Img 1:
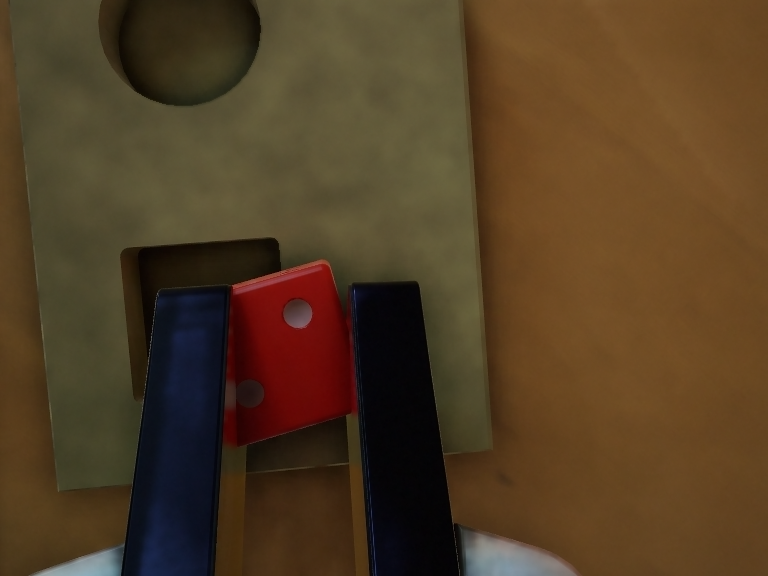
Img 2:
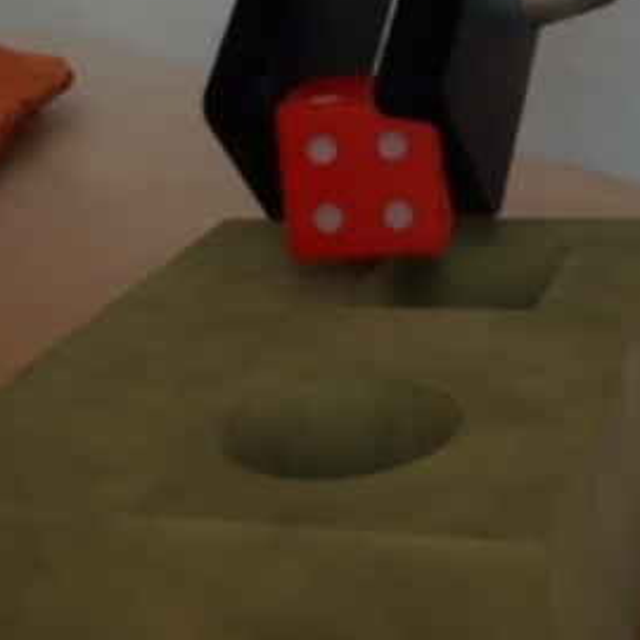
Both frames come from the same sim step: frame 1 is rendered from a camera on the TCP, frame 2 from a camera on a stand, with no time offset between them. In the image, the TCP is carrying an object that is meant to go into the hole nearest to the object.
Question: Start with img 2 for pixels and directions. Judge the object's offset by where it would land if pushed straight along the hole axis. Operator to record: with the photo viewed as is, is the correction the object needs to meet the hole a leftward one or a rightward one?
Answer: Rightward
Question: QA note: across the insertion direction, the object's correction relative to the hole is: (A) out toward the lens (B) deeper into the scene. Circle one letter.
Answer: A
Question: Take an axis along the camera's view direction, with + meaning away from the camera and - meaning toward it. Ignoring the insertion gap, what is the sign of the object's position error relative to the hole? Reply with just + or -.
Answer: +
